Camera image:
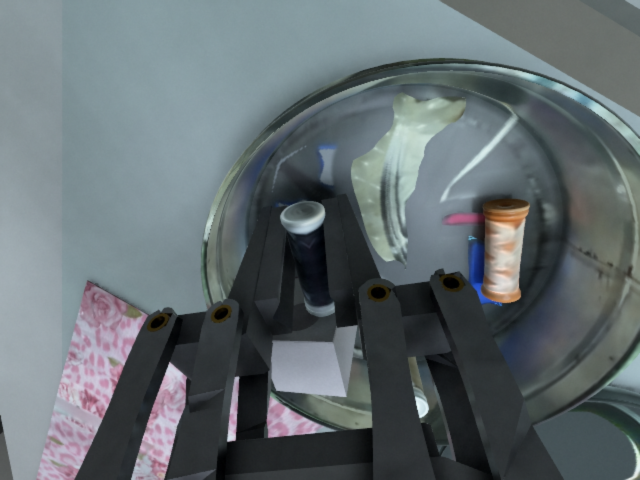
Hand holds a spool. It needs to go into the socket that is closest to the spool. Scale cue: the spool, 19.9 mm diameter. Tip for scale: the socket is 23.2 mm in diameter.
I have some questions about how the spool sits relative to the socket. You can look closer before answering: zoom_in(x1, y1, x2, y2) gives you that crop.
zoom_in(190, 170, 410, 390)
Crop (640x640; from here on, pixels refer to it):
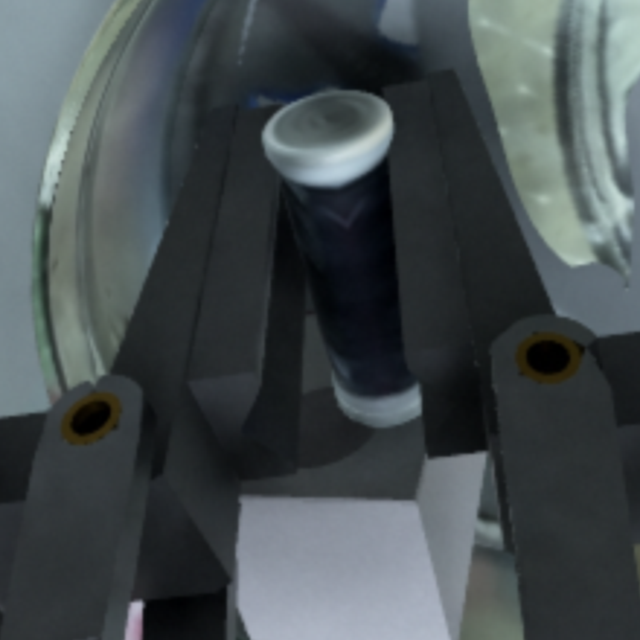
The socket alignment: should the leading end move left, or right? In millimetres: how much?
14.3 mm left
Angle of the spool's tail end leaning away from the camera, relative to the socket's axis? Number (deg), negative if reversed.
-12
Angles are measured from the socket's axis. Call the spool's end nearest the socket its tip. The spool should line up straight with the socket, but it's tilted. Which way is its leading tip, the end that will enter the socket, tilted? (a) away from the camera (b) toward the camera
a
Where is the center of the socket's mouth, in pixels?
[320, 424]
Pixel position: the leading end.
[387, 385]
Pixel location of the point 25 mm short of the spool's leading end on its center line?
[364, 288]
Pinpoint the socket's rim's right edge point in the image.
[379, 407]
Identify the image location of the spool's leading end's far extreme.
[376, 350]
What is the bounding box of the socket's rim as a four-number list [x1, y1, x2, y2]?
[261, 386, 379, 468]
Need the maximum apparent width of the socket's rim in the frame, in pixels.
123
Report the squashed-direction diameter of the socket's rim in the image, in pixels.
75
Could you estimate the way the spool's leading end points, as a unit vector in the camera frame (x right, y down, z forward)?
[0.17, 0.81, 0.57]
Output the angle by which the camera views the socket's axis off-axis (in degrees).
53
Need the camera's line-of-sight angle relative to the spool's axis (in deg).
42
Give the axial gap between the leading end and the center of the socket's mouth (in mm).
4.6
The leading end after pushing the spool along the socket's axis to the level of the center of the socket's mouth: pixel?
[392, 405]
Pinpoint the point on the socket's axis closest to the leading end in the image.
[315, 405]
